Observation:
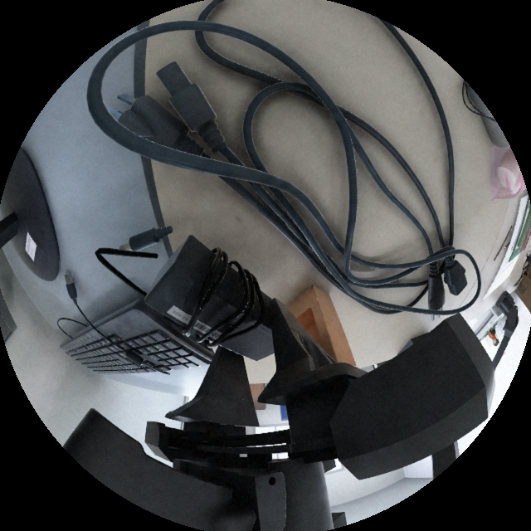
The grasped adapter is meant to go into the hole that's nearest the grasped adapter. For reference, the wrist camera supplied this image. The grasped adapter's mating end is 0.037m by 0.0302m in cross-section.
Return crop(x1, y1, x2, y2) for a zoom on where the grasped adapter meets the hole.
crop(100, 140, 410, 450)
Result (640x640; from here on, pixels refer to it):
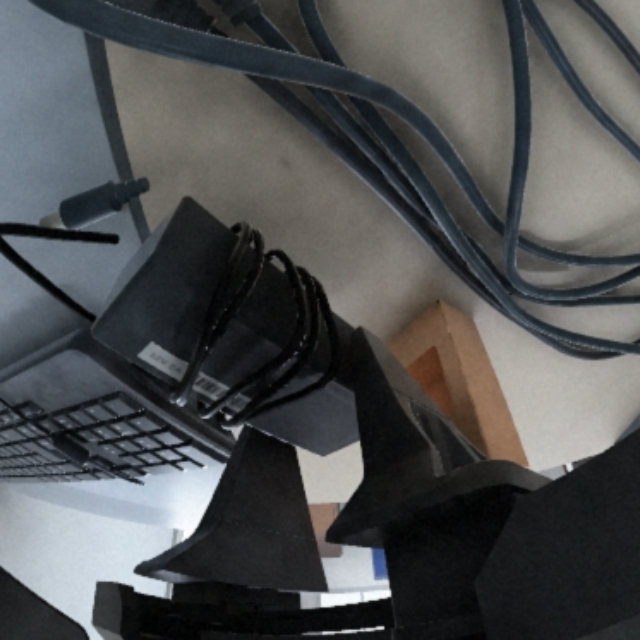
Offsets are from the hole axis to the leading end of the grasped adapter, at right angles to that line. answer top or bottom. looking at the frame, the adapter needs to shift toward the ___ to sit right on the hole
top
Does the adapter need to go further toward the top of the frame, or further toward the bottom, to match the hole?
Further toward the top
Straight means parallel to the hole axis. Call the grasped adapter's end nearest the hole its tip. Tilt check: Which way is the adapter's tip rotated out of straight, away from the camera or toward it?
The tip is rotated 11° away from the camera.
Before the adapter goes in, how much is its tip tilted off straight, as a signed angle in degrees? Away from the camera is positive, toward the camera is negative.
+11°
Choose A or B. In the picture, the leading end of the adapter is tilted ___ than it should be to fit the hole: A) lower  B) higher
A
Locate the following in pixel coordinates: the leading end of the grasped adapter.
(356, 406)
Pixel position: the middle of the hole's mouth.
(409, 402)
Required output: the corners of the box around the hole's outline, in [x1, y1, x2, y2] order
[374, 343, 455, 457]
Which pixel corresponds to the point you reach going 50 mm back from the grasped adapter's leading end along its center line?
(251, 343)
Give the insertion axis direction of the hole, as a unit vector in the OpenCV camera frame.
[0.82, 0.44, 0.37]
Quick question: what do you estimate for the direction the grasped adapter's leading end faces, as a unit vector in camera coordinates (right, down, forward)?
[0.65, 0.58, 0.49]
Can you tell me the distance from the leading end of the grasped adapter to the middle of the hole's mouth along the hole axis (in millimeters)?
22.7 mm
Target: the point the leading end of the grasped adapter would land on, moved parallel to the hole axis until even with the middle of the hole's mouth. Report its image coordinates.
(402, 420)
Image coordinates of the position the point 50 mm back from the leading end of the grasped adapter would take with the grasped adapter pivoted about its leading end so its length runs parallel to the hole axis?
(231, 360)
